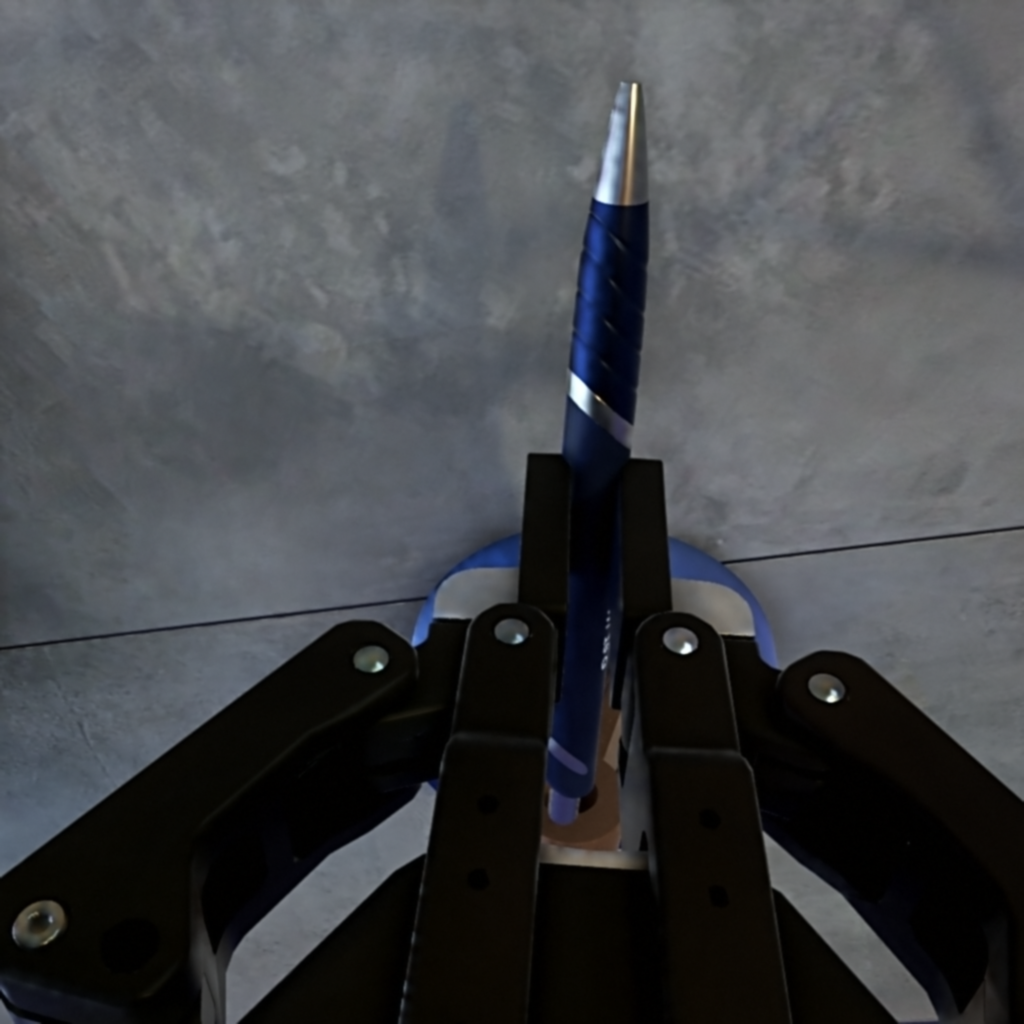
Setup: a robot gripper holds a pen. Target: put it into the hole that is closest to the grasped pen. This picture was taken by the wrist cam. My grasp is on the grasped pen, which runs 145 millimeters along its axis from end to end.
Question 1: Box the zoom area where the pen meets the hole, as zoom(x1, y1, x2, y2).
zoom(400, 630, 730, 960)
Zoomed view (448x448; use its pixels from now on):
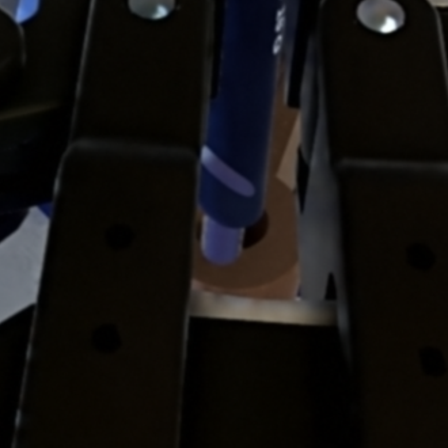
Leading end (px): (220, 253)
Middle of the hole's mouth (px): (229, 221)
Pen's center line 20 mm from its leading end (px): (229, 158)
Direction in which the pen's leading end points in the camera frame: [-0.04, 0.84, 0.54]
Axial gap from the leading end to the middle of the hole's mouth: 8.2 mm
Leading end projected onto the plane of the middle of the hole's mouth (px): (215, 285)
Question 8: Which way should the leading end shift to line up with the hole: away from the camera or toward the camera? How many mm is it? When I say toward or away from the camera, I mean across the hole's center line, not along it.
12.7 mm away
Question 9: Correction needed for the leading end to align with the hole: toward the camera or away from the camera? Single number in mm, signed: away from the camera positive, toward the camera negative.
12.7
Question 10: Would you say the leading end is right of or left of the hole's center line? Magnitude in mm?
0.6 mm left
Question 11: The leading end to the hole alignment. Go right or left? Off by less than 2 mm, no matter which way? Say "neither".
neither
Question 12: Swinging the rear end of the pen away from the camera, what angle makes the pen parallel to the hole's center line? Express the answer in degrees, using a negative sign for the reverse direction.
-4
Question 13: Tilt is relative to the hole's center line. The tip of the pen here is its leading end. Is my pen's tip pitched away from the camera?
No.
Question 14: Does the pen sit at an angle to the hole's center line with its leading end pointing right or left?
Right
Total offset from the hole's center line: 12.7 mm
